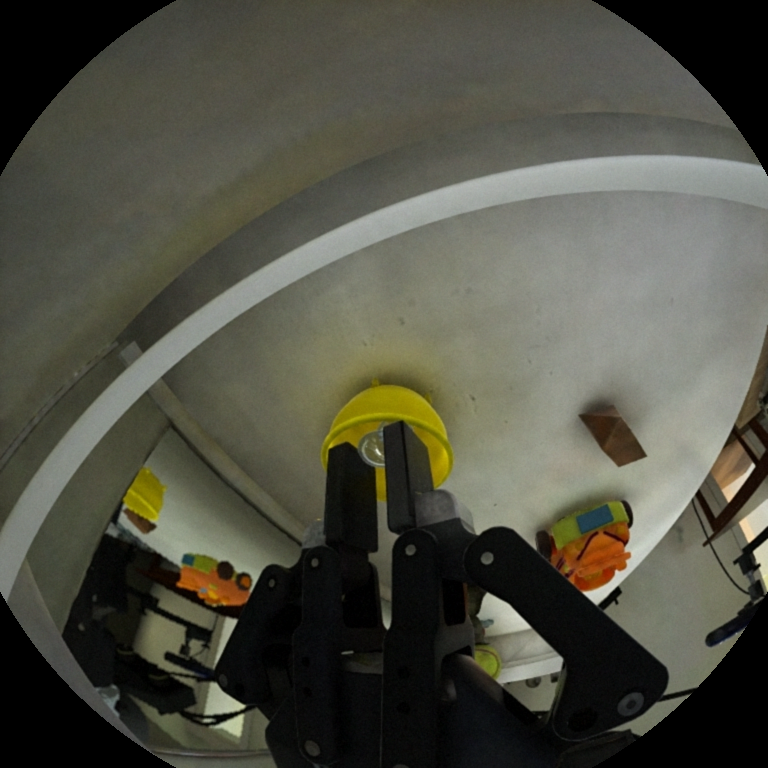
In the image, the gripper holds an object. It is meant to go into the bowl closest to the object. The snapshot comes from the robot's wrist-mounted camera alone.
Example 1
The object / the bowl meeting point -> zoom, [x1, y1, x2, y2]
[230, 230, 570, 570]
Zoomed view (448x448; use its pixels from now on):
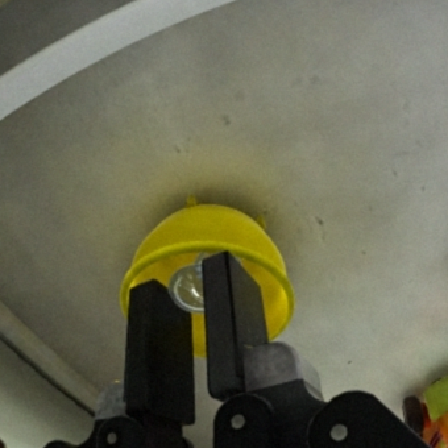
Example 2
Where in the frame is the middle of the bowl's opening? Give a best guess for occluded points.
(206, 312)
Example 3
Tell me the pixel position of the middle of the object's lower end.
(202, 279)
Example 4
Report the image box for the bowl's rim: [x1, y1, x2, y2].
[126, 253, 287, 355]
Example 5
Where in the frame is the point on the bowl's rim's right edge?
(287, 315)
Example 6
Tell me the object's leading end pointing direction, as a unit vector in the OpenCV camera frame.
[-0.02, -0.67, 0.74]
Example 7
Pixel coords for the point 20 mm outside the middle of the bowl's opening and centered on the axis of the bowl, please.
(203, 363)
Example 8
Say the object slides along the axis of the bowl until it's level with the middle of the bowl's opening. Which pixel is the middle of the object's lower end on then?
(203, 271)
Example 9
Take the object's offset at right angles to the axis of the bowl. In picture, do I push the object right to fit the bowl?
Yes
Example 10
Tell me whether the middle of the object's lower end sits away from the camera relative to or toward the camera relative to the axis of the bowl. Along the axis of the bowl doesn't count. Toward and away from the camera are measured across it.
Toward
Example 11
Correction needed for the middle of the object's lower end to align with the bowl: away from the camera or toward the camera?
Away
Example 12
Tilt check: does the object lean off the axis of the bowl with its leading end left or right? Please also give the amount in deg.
4° left
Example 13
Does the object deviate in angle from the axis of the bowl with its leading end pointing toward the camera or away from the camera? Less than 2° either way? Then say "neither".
Toward
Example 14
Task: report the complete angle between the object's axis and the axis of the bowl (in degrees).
8
